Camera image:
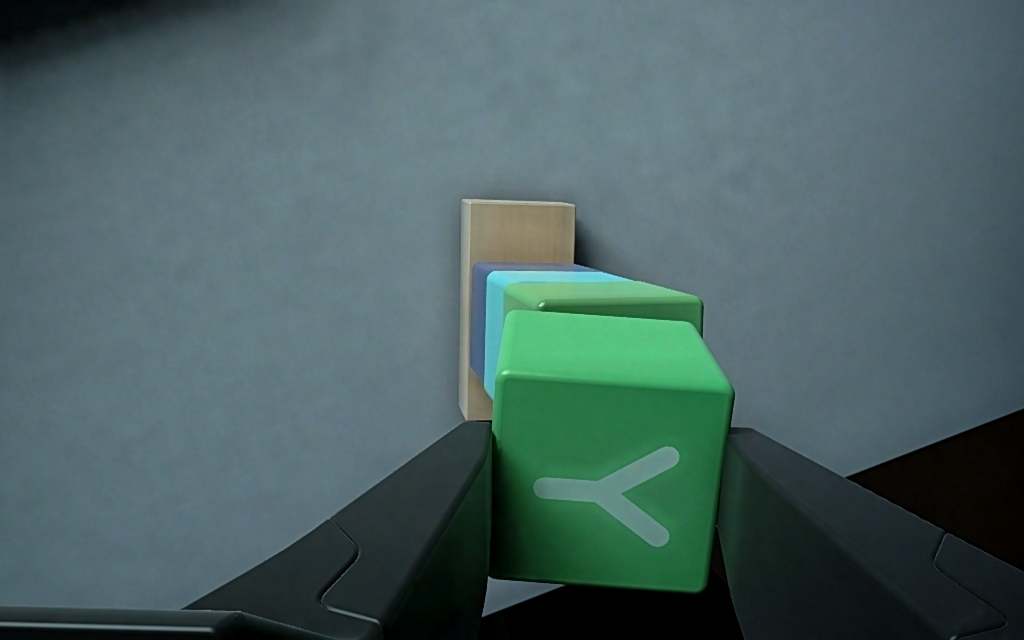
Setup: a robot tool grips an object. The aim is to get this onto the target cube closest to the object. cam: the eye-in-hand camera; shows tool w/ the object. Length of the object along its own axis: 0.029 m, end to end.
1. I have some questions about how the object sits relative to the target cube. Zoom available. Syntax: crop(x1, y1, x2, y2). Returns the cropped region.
crop(380, 120, 860, 600)
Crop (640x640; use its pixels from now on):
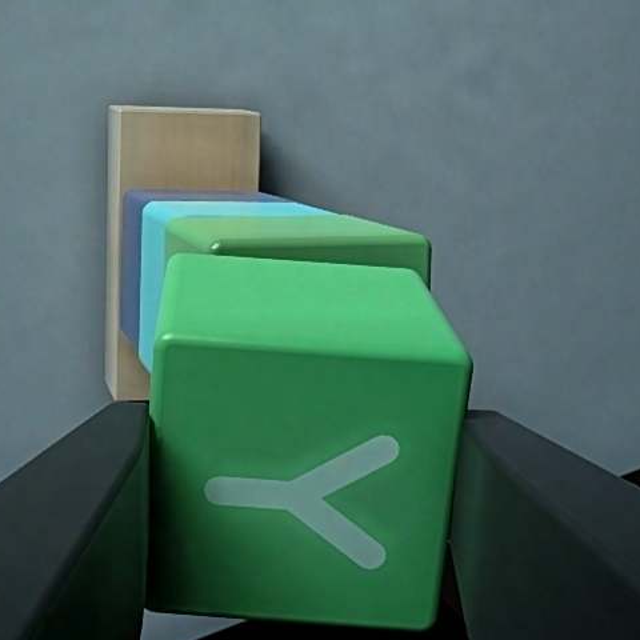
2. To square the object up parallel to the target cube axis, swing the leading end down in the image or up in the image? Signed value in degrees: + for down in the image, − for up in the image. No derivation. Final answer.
7
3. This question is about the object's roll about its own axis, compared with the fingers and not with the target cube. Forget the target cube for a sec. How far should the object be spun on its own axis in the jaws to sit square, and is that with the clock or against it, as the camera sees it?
3 degrees against the clock
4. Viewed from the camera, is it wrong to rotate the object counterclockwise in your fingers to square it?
No
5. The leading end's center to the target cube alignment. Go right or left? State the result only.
right
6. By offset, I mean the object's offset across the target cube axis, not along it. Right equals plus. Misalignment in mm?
-6.9 mm
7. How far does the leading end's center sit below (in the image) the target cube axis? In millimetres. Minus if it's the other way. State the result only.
1.2
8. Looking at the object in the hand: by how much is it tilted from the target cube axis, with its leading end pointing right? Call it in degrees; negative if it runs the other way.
13
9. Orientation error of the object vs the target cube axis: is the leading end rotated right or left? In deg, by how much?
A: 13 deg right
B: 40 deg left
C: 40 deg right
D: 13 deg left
A
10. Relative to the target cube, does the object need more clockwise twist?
No.
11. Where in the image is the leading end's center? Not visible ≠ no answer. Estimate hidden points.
[283, 376]
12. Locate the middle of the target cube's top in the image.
[322, 353]
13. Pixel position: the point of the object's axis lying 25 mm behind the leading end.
[297, 470]
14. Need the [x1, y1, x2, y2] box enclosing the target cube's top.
[206, 234, 436, 473]
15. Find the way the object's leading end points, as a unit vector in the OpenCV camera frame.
[0.04, -0.27, 0.96]
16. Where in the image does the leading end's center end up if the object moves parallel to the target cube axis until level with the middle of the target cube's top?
[268, 365]
